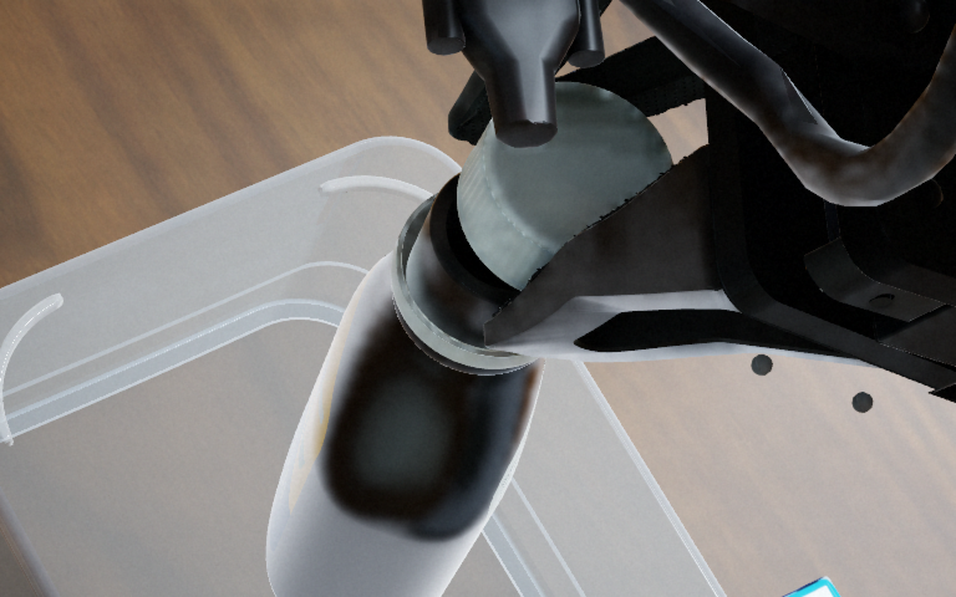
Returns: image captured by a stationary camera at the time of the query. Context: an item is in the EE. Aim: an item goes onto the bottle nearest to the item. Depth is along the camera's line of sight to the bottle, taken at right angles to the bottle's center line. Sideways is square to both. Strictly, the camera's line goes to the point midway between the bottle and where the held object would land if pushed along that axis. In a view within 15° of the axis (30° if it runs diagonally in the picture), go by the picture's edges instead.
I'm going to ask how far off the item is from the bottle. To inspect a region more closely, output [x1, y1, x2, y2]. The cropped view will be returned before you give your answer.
[260, 20, 710, 470]
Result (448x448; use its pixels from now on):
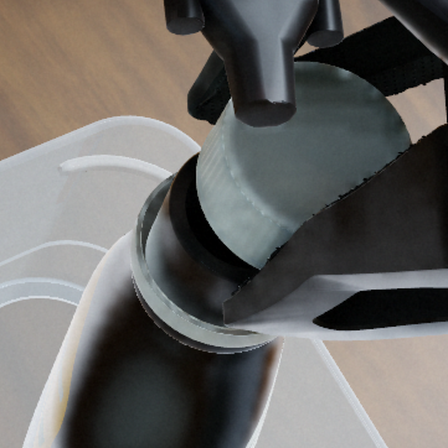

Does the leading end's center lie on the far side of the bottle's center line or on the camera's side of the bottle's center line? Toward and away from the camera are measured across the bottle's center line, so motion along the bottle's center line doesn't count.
Far side

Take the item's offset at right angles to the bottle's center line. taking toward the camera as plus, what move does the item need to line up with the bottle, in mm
+3 mm

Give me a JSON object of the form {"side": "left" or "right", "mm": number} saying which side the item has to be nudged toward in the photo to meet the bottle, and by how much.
{"side": "left", "mm": 5}

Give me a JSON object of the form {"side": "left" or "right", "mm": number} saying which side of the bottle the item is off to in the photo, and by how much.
{"side": "right", "mm": 5}

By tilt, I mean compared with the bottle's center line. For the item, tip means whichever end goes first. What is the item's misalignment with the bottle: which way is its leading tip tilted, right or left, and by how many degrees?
Left, 2.4 degrees

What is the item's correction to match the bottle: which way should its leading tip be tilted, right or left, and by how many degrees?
Right, 2.4 degrees
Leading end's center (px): (293, 189)
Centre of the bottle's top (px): (249, 210)
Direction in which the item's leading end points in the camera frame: [-0.27, 0.43, 0.86]
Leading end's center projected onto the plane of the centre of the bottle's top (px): (282, 211)
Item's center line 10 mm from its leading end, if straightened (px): (310, 158)
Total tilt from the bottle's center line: 2.6°
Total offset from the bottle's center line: 5 mm
